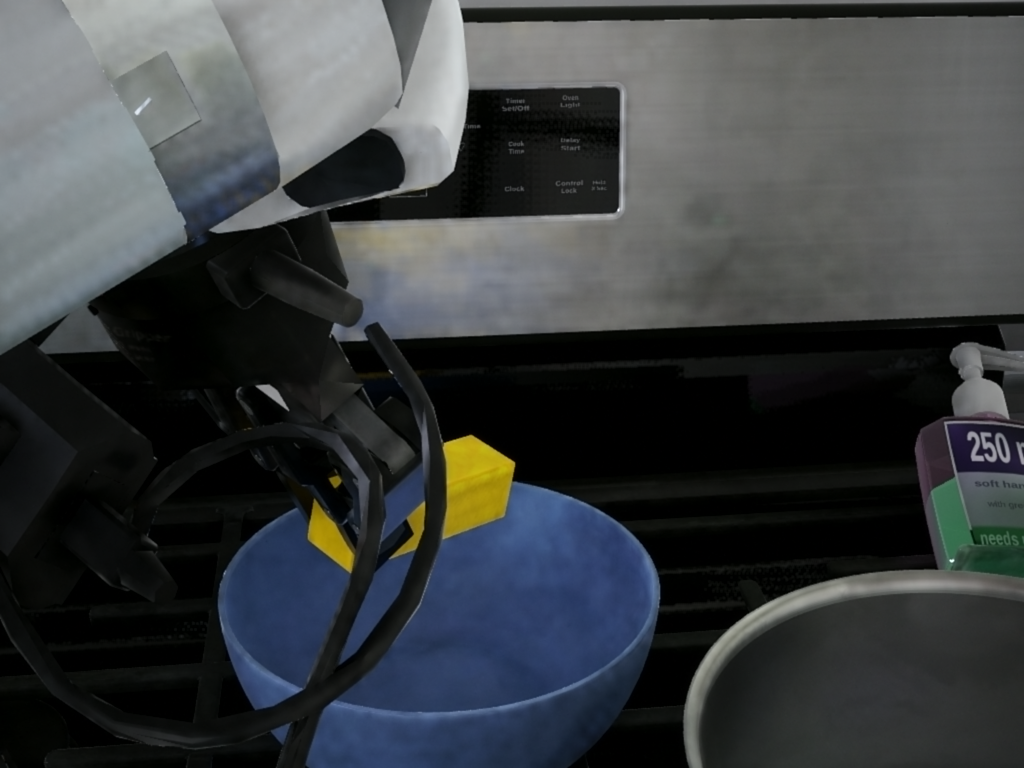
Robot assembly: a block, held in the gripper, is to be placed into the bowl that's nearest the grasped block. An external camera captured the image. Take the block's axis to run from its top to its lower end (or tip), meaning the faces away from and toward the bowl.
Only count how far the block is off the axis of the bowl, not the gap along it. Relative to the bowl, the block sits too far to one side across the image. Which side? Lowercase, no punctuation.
left

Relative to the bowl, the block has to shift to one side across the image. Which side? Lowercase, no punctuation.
right

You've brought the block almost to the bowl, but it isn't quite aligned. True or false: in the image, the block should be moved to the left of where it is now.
False

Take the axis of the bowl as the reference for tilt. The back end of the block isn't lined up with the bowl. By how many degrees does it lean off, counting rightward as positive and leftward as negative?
+9.9°

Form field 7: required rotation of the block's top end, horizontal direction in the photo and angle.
Left, 9.9°

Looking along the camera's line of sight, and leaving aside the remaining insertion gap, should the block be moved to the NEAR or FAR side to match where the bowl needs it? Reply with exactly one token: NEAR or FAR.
NEAR

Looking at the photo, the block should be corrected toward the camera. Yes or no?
Yes
